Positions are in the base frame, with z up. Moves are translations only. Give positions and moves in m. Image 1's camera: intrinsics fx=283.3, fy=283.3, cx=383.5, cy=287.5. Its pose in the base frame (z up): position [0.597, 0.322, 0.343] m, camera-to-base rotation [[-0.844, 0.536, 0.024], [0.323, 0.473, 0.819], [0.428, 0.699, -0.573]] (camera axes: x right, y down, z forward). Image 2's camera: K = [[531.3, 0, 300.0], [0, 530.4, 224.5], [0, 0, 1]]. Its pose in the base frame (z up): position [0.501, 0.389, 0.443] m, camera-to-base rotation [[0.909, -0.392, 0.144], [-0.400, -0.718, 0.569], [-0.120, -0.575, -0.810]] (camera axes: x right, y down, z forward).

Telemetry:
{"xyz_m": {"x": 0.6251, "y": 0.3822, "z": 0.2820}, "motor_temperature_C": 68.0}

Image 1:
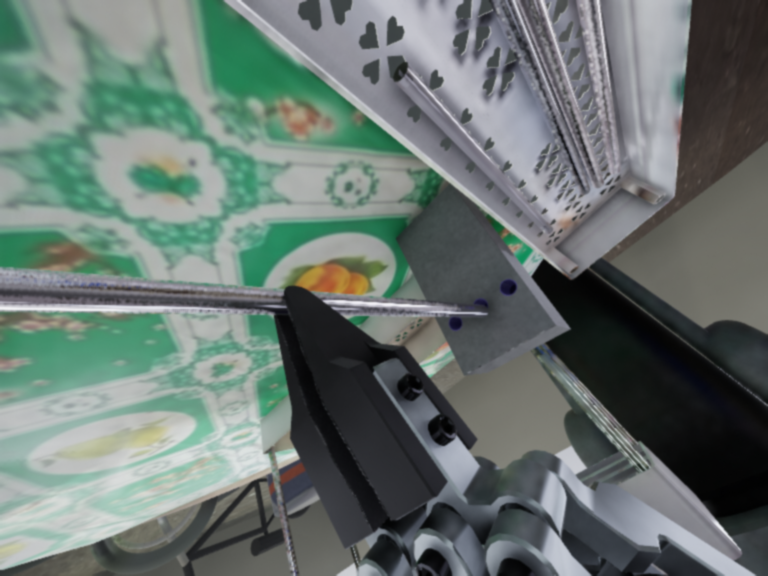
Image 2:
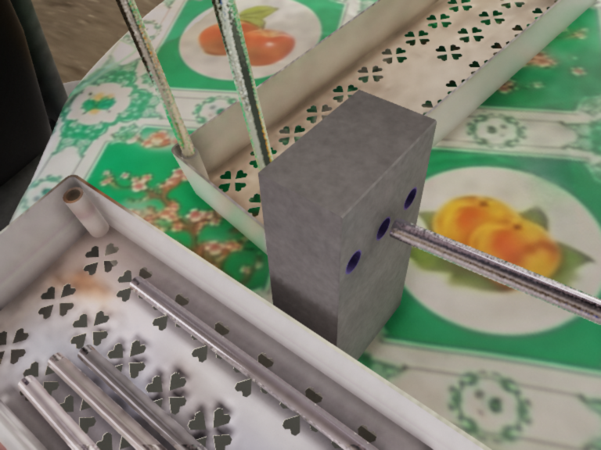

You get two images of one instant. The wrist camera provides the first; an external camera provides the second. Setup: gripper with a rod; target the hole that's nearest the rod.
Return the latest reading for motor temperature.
68.0 C
